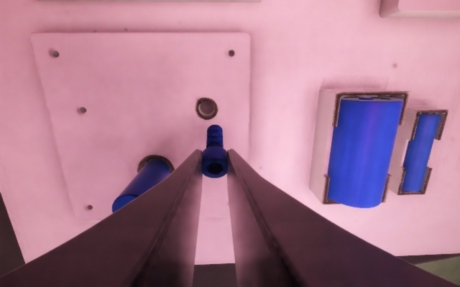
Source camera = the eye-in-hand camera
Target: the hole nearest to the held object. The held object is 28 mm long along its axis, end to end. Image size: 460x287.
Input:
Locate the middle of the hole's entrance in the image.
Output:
(206, 108)
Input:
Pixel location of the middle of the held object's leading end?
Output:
(214, 130)
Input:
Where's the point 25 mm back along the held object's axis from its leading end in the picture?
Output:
(214, 163)
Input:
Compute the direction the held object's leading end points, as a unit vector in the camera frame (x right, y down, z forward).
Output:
[-0.05, -0.64, 0.77]
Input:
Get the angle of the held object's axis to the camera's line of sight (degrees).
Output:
36°
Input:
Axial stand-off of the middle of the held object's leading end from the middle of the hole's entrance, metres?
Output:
Hard to tell when looking along the axis: roughly 0.000 to 0.013 m. A look from the side would settle it.
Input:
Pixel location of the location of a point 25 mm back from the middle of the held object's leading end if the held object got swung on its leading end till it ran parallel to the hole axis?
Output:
(213, 144)
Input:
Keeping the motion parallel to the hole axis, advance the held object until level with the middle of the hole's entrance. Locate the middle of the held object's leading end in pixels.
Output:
(215, 126)
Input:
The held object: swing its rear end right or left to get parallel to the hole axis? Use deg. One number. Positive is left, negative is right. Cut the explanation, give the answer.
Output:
1
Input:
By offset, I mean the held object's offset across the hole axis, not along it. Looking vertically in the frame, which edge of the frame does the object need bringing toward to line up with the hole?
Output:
The top edge
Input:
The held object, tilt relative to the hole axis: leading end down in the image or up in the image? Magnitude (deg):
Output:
up, 23°
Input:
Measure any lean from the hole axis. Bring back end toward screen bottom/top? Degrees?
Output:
Toward screen top, 23°
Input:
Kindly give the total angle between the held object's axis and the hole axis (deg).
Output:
23°
